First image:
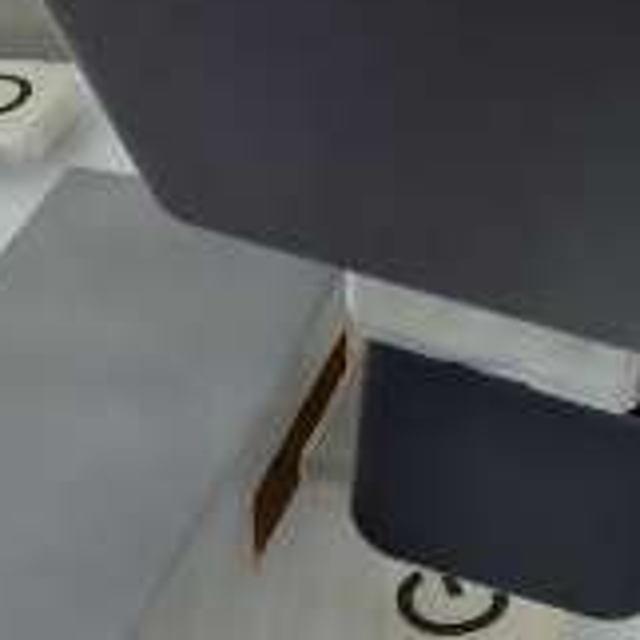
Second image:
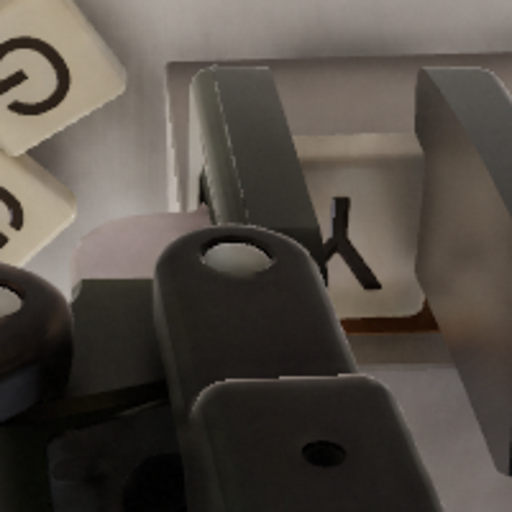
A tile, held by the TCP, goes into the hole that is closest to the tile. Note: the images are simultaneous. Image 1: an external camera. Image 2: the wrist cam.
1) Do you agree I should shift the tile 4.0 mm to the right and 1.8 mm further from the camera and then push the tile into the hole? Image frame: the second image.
Not yet. Swing the tile's rear end 3° to the left, pivoting on its leading end. Twist it 5° clockwise, as seen from its rear end. Then make that move, and push it straight in.
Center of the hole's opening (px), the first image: x=303, y=439
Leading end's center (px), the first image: x=342, y=395
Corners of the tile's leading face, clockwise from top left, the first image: x=383, y=290, x=388, y=335, x=298, y=508, x=291, y=462
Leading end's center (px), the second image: x=324, y=309
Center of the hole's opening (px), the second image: x=365, y=314
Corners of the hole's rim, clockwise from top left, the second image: x=261, y=299, x=461, y=295, x=473, y=330, x=267, y=334
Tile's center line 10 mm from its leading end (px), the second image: x=330, y=226
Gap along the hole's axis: 1.6 mm
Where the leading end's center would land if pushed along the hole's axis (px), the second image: x=324, y=322
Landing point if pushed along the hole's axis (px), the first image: x=321, y=391
